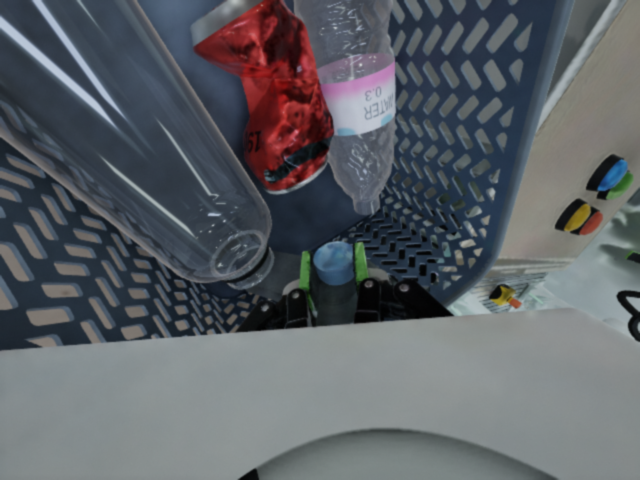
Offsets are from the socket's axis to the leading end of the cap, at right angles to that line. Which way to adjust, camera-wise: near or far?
Near.
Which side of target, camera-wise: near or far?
Far.
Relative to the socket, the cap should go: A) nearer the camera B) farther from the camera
A
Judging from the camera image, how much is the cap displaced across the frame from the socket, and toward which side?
4.5 mm toward the right
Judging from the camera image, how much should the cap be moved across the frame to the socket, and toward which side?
4.5 mm toward the left
